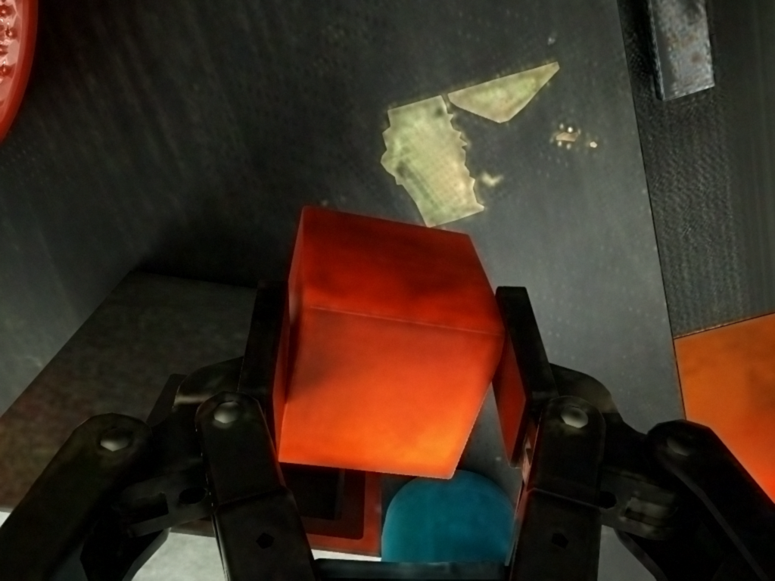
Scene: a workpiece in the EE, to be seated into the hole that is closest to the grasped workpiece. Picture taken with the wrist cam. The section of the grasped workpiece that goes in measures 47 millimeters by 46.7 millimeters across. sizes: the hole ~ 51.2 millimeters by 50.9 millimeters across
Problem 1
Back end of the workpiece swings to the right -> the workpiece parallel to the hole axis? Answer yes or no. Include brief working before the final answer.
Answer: Leading end at (357, 408)
30 mm back along its center line: (383, 321)
If it were straight, that would be at (373, 311)
The difference has a component of 9.8 px to the right
At about 3.88 px/mm, that's 9.8 / 3.88 = 2.5 mm
Its back end leans asin(2.5 / 30) = 5° that way, so its leading end points to the left
Answer: No
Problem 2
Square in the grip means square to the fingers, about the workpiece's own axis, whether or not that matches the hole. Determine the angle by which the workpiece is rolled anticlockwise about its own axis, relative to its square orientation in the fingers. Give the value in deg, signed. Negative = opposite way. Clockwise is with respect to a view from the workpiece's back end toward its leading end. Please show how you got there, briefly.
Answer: Across its leading end, its midline runs from (272, 398) to (437, 418)
Square in the fingers, that would run from (272, 394) to (437, 422)
So it's rolled about 4° anticlockwise
Answer: +4
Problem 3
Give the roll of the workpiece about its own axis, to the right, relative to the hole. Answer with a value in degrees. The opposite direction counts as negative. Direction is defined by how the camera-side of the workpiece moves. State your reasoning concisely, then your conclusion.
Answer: Across its leading end, its midline runs from (272, 398) to (437, 418)
Matched to the hole, that would run from (273, 391) to (438, 425)
So it's rolled about 7° to the right
Answer: +7
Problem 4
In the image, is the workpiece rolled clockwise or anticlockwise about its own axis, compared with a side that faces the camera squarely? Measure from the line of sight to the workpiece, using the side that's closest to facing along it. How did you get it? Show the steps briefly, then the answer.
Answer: Across its leading end, its midline runs from (272, 398) to (437, 418)
Square to the camera, that would run from (276, 384) to (437, 433)
So it's rolled about 15° anticlockwise
Answer: Anticlockwise
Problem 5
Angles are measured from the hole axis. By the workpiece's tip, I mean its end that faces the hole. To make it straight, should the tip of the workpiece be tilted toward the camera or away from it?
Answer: The tip should be tilted 8° toward the camera.
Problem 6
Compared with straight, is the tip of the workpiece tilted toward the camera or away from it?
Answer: The tip is tilted 8° away from the camera.
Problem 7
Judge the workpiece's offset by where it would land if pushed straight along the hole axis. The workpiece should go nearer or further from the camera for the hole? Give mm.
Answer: Nearer, 2.9 mm.
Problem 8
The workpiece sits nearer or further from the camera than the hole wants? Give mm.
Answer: Further, 2.9 mm.
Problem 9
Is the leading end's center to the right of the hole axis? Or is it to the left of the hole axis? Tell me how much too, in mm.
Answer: 26.6 mm right
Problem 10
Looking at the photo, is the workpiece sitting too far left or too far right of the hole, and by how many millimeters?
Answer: Too far right, 26.6 mm
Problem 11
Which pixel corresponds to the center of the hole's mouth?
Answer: (254, 445)
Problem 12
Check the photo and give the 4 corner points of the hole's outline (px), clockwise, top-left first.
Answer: (185, 384), (349, 407), (341, 521), (130, 495)
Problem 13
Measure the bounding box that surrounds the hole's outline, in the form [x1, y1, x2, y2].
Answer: [130, 384, 349, 521]
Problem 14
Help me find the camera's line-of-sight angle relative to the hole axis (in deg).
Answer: 53
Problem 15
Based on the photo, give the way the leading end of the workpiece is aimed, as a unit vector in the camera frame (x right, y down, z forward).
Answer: [-0.25, 0.83, 0.51]
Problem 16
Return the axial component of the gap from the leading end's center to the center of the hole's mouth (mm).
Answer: 14.1
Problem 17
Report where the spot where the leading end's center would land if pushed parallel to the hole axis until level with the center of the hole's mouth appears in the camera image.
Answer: (349, 450)
